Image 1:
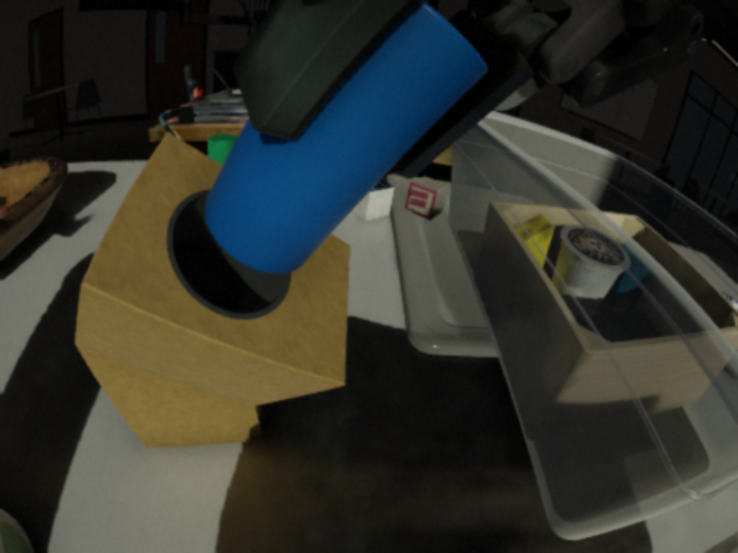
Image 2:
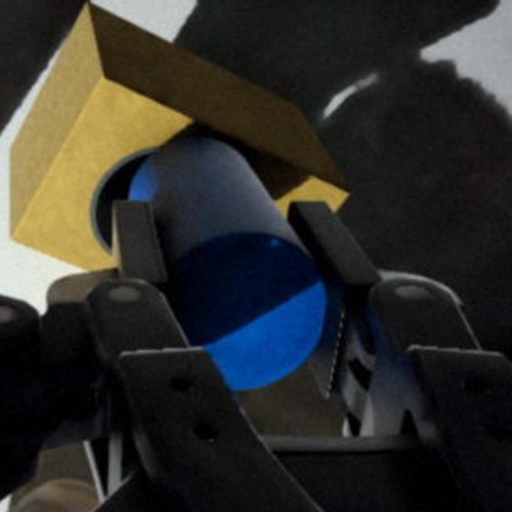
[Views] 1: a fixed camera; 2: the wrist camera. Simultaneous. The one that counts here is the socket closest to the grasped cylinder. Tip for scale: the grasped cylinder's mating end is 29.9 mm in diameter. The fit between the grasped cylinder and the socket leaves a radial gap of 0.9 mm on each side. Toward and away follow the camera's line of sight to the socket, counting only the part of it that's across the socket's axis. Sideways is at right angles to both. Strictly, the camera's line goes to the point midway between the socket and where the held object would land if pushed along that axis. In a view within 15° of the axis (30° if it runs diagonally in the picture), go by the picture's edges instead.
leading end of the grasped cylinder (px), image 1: x=258, y=225
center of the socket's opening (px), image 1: x=233, y=249
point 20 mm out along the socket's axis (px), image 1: x=280, y=206
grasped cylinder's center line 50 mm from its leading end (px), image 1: x=393, y=56
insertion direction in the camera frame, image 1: [-0.73, 0.38, 0.57]
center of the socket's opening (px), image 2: x=161, y=211
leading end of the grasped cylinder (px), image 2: x=192, y=200
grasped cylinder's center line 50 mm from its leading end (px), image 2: x=232, y=291
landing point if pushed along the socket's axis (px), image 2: x=189, y=191
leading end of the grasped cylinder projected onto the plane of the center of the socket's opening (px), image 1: x=251, y=232
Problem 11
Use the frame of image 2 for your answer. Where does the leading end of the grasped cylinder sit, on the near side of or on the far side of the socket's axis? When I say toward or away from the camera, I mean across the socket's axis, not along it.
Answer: near side
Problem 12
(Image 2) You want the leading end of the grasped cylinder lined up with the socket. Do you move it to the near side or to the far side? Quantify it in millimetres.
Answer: far side, 2.8 mm
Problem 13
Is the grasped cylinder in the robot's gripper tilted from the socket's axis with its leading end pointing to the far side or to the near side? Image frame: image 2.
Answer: far side
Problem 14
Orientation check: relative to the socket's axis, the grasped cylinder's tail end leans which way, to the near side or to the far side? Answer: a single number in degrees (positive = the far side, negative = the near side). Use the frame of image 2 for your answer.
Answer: -11.3
